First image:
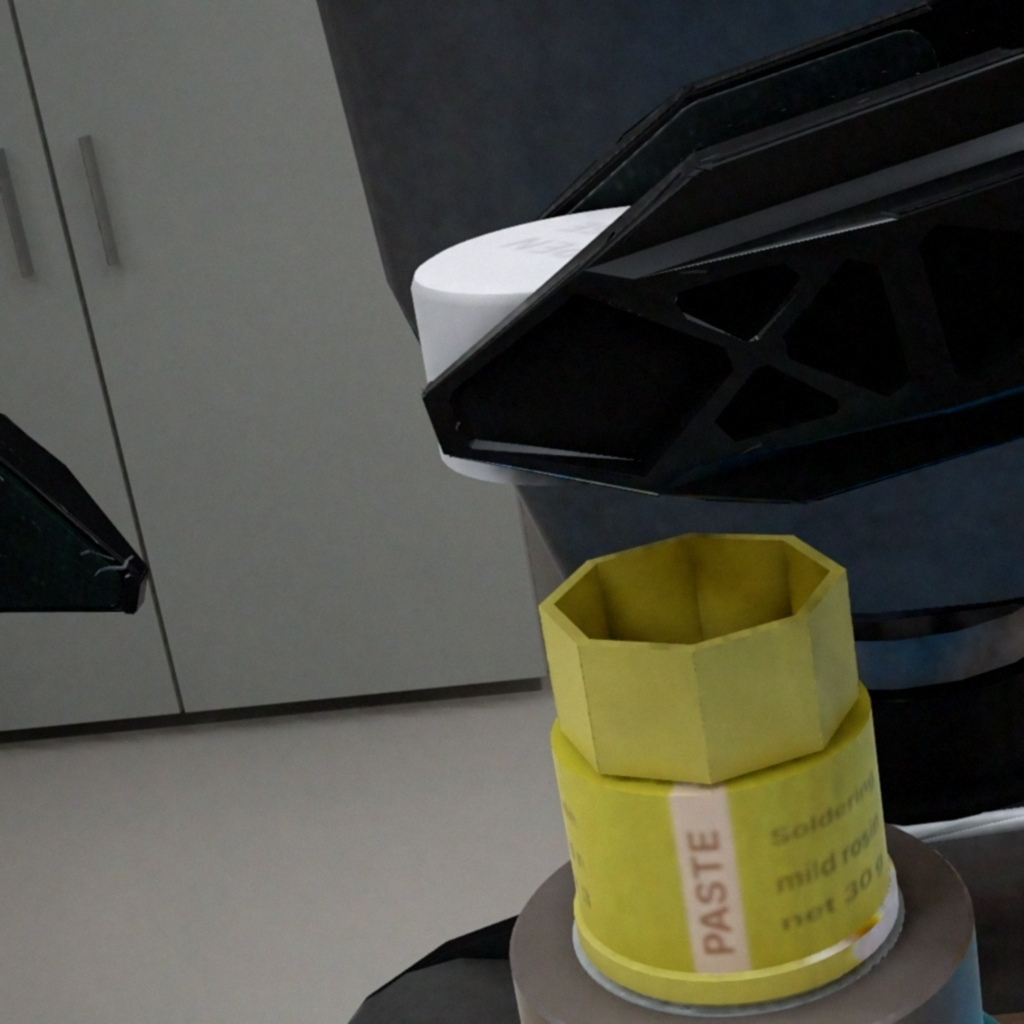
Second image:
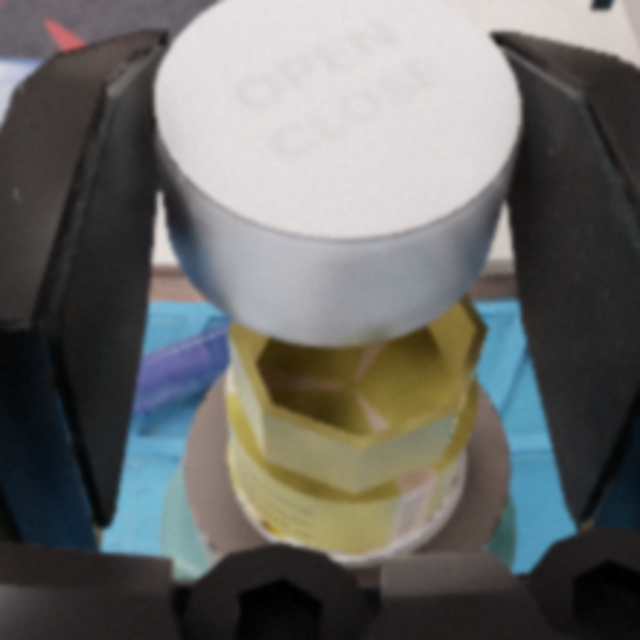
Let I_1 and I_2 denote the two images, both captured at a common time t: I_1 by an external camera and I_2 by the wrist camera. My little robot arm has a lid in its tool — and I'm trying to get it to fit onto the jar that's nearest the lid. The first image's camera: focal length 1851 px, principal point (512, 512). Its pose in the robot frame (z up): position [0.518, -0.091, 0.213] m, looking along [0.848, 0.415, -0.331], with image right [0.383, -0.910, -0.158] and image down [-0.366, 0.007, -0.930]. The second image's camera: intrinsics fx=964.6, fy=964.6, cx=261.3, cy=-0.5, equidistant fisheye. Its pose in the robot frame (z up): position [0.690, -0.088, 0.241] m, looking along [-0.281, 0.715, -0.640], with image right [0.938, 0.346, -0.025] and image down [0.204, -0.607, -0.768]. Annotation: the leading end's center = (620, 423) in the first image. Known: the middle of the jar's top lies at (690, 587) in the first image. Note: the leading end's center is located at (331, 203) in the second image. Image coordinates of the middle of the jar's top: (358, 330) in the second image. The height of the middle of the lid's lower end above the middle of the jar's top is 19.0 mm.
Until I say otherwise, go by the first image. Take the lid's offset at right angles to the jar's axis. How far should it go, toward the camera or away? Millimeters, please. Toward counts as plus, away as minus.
-3.5 mm
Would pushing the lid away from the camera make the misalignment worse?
No
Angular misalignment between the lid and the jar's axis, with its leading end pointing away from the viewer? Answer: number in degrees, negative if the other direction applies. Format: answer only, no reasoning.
-1
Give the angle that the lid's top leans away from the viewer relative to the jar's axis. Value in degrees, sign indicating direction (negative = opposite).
1
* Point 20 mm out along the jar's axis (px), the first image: (663, 395)
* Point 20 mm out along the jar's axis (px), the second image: (369, 230)
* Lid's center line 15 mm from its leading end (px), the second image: (337, 104)
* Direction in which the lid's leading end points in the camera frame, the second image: [0.01, 0.77, 0.64]
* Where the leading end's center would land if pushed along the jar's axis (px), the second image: (326, 300)
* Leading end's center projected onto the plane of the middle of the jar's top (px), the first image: (647, 607)
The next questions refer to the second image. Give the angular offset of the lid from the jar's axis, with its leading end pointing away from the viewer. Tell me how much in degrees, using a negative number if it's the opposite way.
0
